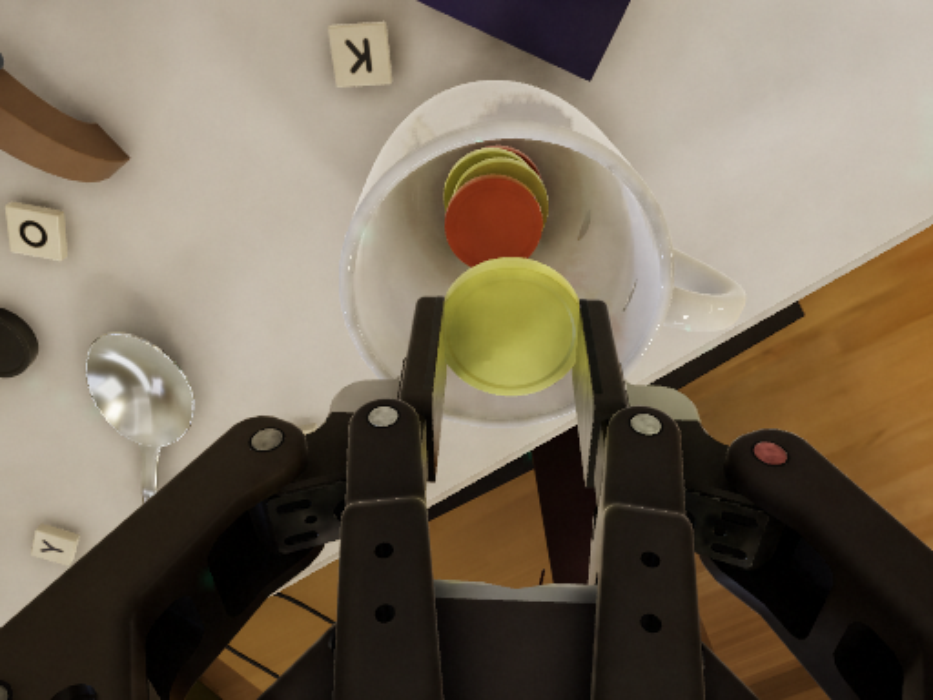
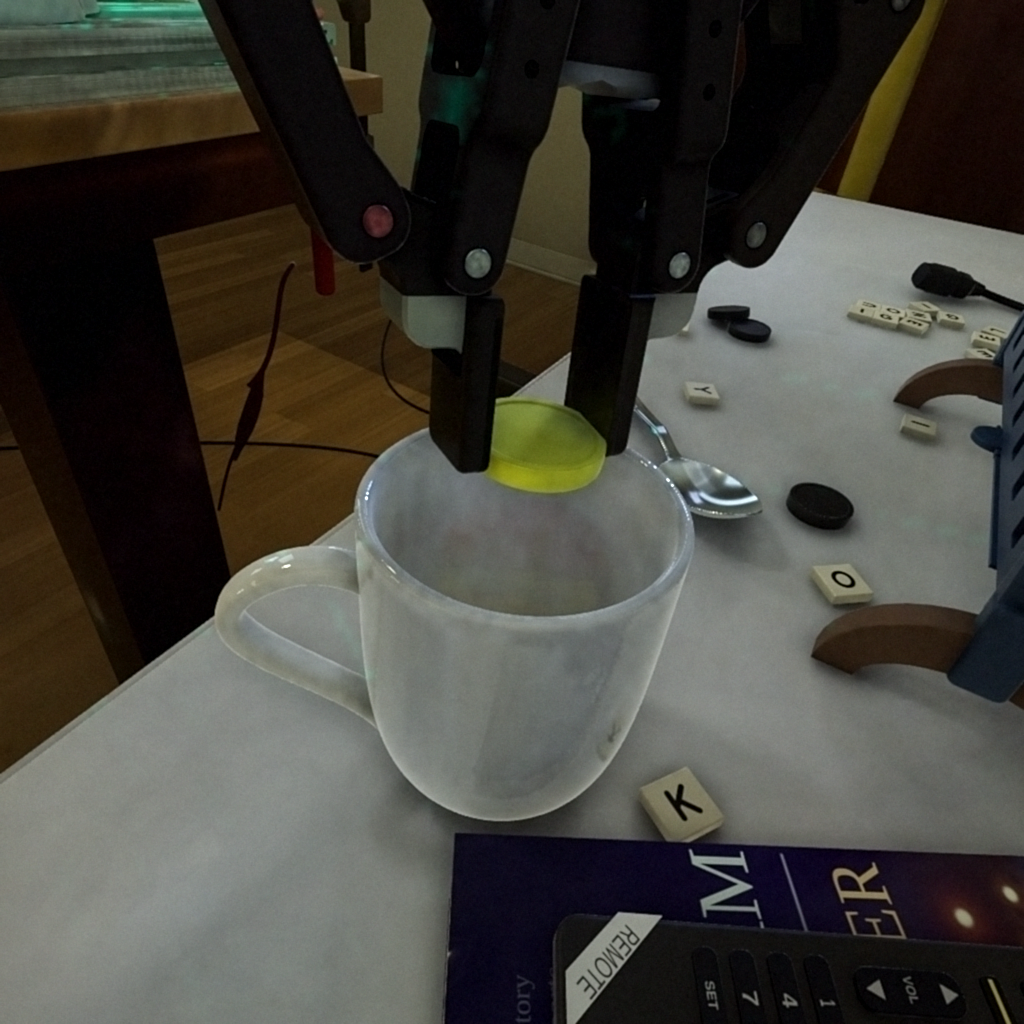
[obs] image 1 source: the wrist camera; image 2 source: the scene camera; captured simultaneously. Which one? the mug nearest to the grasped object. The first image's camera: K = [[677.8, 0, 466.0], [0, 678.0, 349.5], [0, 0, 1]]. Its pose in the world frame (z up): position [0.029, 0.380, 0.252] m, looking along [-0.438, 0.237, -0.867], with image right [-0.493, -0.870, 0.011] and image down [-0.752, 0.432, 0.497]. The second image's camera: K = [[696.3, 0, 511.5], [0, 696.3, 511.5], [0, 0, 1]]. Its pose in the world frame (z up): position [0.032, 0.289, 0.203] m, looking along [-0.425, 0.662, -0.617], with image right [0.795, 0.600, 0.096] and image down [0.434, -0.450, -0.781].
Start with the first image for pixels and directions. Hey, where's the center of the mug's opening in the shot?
(506, 294)

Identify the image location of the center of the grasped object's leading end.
(510, 323)

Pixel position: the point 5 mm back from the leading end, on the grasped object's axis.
(510, 333)

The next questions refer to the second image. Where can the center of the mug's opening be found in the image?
(527, 500)

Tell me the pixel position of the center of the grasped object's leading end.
(532, 452)

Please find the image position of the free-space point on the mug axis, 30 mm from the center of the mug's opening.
(542, 391)

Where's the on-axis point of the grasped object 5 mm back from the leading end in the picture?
(536, 433)

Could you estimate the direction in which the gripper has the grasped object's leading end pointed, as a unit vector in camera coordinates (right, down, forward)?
[-0.15, 0.79, 0.59]

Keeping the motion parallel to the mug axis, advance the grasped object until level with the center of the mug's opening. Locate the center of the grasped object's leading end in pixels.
(525, 498)

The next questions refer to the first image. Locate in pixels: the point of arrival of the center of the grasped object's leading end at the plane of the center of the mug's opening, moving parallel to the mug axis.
(506, 297)

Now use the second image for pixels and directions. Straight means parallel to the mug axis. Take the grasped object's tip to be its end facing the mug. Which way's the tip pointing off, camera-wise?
Toward the camera.

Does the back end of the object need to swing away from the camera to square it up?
No

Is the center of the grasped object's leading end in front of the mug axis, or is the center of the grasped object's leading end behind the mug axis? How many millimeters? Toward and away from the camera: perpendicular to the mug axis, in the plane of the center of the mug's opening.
0.6 mm behind

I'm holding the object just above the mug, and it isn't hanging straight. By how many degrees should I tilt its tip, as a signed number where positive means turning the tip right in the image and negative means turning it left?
3°

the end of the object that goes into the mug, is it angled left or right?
left
